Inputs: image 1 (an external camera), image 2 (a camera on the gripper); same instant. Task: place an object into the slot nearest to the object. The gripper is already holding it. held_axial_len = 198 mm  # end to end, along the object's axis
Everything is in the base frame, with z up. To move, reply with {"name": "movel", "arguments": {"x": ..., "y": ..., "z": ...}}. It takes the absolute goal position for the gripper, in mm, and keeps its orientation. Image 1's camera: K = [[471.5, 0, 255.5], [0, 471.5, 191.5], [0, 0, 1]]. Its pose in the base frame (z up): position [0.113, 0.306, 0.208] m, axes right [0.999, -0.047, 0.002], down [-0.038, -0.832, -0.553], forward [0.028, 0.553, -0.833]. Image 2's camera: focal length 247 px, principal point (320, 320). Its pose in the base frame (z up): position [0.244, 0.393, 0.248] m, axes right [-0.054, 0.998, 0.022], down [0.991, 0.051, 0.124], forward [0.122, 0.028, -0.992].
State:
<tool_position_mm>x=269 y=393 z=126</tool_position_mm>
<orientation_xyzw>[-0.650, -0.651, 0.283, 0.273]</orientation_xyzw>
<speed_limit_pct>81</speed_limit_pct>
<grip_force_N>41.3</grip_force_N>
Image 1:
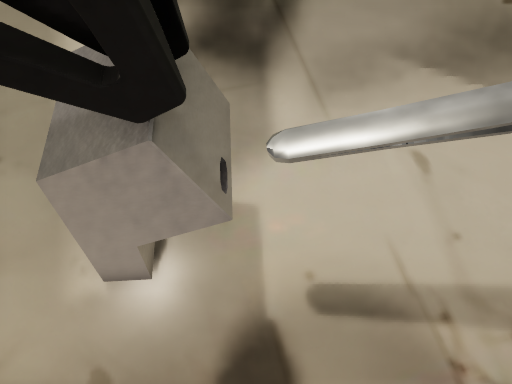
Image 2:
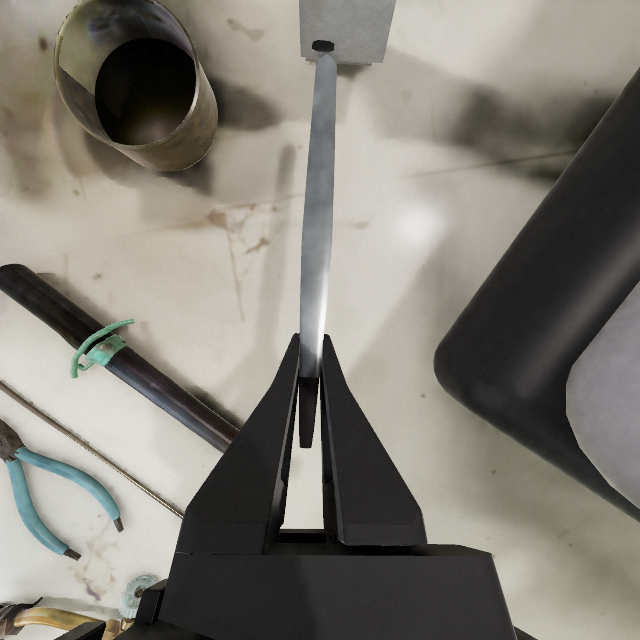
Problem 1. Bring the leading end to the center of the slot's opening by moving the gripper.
{"name": "movel", "arguments": {"x": 256, "y": 391, "z": 117}}

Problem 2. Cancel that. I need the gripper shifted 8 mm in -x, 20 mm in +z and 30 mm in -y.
{"name": "movel", "arguments": {"x": 261, "y": 363, "z": 146}}
